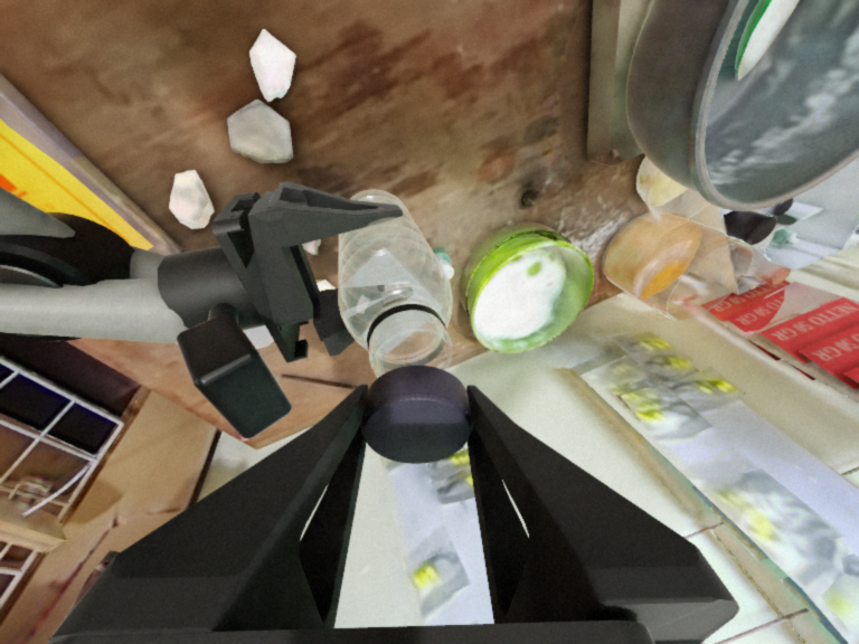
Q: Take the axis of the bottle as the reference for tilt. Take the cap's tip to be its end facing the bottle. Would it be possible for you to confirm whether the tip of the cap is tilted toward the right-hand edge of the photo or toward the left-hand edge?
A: It is tilted toward the right-hand edge.
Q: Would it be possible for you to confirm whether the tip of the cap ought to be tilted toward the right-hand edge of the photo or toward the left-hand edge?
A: It ought to be tilted toward the left-hand edge.
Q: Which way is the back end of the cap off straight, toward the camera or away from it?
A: Toward the camera, by 5°.
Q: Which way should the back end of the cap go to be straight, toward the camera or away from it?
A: Away from the camera, by 5°.
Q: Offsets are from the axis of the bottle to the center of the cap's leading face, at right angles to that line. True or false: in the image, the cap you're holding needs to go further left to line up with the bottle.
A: False
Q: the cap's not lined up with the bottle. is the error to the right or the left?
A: to the left
